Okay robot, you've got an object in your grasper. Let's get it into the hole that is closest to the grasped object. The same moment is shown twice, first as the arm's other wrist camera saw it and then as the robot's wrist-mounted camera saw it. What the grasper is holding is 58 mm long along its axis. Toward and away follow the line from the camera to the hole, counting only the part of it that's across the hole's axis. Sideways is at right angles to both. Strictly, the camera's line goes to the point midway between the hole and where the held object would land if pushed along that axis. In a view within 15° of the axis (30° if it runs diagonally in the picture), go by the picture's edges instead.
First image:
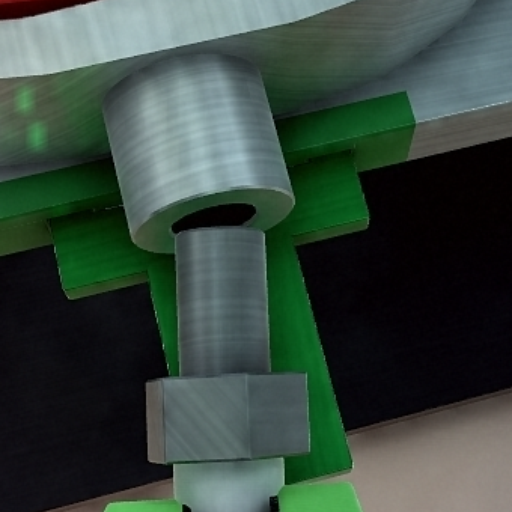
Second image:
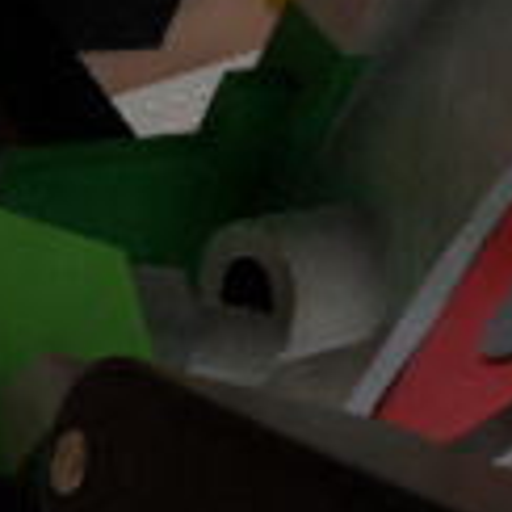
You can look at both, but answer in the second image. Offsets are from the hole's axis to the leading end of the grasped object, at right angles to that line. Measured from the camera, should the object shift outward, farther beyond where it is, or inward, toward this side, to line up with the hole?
Outward

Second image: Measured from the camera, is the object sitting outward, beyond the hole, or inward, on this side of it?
Inward

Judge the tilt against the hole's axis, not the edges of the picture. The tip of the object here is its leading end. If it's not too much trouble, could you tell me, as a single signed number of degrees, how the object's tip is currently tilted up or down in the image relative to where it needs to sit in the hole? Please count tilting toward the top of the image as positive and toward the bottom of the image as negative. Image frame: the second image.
-15°

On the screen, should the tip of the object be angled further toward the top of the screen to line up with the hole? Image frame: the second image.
Yes

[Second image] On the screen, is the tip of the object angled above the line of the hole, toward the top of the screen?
No

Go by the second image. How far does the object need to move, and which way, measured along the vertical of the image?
7.3 mm toward the top
